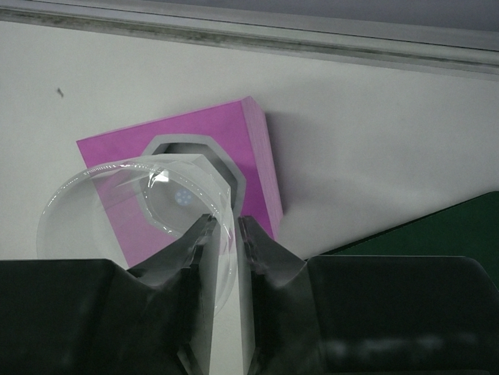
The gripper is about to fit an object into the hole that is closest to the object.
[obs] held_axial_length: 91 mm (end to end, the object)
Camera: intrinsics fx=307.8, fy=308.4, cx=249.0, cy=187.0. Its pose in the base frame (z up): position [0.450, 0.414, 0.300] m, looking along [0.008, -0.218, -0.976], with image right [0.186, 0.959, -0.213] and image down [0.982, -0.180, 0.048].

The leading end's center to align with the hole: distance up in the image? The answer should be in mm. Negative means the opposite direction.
1
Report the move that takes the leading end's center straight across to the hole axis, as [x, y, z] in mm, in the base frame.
[-1.0, -0.2, 0.3]
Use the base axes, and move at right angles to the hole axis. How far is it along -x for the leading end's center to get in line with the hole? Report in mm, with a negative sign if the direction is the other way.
1
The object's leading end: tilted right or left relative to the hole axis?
Left
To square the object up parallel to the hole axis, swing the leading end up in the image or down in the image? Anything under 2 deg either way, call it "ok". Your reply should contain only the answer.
Up
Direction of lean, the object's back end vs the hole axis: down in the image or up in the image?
Up
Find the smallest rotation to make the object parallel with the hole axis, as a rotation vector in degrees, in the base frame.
[8, 3, -3]
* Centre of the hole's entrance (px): (187, 190)
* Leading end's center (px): (184, 196)
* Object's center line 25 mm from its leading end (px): (175, 208)
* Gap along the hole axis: 9 mm
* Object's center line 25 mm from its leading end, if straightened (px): (170, 211)
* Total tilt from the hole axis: 9 deg
